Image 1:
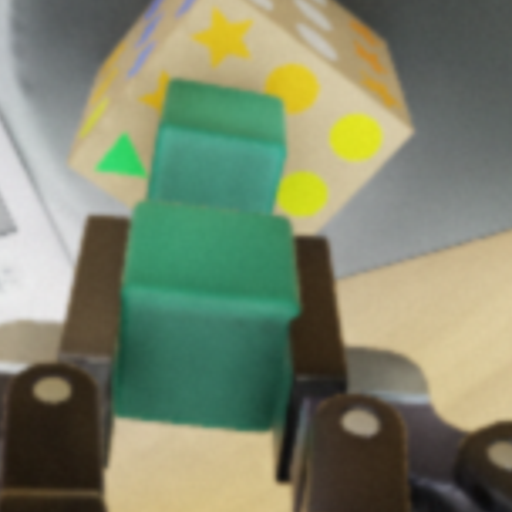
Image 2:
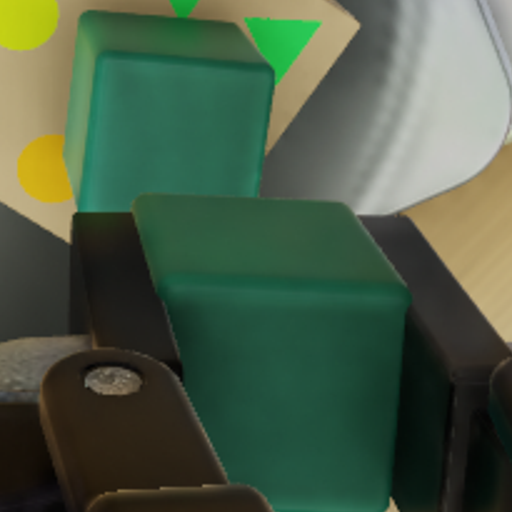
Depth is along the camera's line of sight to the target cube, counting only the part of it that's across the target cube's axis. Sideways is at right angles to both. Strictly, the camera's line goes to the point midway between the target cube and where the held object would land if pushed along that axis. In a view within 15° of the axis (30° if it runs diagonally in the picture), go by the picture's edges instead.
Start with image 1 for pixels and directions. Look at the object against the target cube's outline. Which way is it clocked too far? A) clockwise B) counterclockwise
B

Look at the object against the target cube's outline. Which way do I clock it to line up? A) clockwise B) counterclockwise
A

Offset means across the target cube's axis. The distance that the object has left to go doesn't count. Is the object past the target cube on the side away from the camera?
No

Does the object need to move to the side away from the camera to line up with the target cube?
Yes

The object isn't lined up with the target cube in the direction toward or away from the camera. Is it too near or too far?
Too near

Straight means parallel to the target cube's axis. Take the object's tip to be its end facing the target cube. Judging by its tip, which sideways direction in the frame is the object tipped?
Left

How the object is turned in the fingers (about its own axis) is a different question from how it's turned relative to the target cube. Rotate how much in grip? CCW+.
+2.1°

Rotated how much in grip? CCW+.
-2.1°
